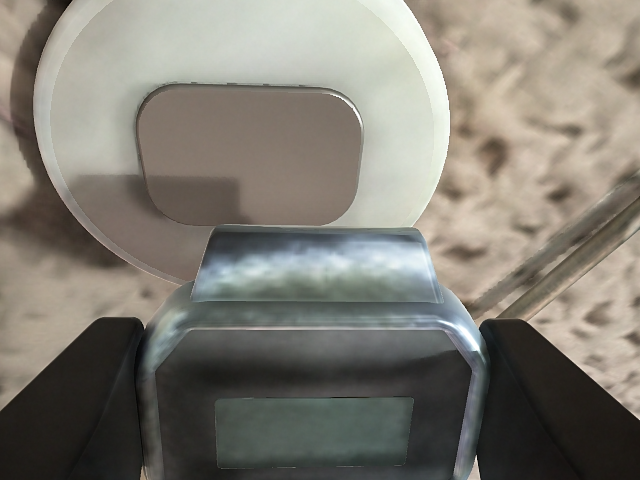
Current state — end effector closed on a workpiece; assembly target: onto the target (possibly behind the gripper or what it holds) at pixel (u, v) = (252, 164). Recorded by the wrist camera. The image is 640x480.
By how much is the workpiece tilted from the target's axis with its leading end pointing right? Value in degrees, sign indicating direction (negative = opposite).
0

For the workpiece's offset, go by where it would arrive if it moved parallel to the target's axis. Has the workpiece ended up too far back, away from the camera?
Yes

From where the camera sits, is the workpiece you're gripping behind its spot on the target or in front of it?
Behind

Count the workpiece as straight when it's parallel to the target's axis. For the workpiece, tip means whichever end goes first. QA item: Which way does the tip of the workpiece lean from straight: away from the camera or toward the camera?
The tip leans 18° away from the camera.

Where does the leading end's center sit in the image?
(310, 383)

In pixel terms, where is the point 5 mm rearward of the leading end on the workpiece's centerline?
(313, 413)

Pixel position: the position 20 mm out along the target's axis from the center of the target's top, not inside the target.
(247, 267)

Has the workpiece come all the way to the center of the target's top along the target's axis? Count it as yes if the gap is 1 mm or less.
No

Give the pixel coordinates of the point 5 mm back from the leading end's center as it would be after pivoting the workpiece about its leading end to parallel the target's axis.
(313, 423)

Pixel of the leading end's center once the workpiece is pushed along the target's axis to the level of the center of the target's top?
(301, 219)
